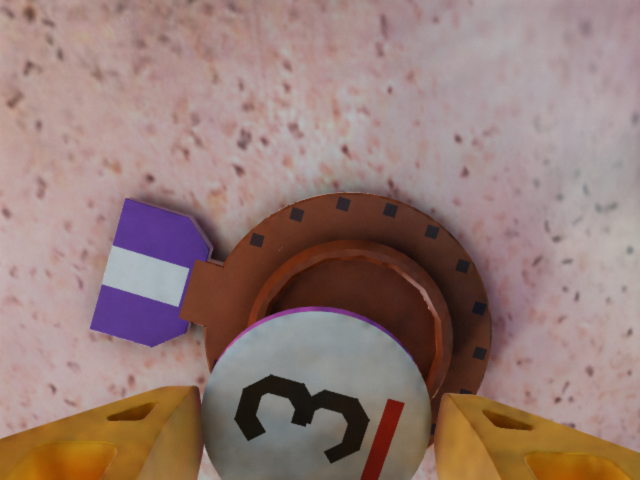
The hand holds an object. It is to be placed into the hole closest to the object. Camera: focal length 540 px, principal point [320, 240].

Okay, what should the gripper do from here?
Tilt the object's rear end 3° toward the viewer, pivoting on its leading end. Move the object 8.7 mm to the right and 1.3 mm toward the viewer. Then push it straight in.
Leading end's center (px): [316, 413]
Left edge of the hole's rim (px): [260, 357]
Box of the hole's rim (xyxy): [261, 258, 439, 432]
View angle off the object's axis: 28°
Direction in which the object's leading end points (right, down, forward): [0.01, -0.18, 0.98]
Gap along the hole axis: 30.6 mm
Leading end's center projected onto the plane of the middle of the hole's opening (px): [315, 356]
